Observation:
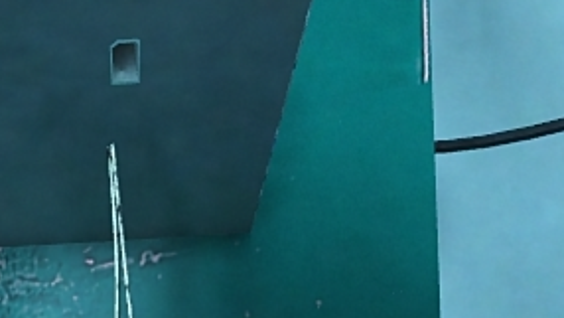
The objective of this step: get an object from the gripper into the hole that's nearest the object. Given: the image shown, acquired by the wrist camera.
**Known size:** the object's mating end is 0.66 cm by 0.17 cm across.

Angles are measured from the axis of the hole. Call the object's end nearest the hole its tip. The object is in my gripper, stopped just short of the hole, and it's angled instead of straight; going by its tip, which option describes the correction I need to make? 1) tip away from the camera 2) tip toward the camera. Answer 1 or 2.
1
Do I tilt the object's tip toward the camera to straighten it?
No.
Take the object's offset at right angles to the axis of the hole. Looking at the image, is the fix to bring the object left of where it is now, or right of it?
The fix is to bring it right.
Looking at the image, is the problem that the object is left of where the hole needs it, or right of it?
It's left of it.
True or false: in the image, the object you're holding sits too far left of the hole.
True
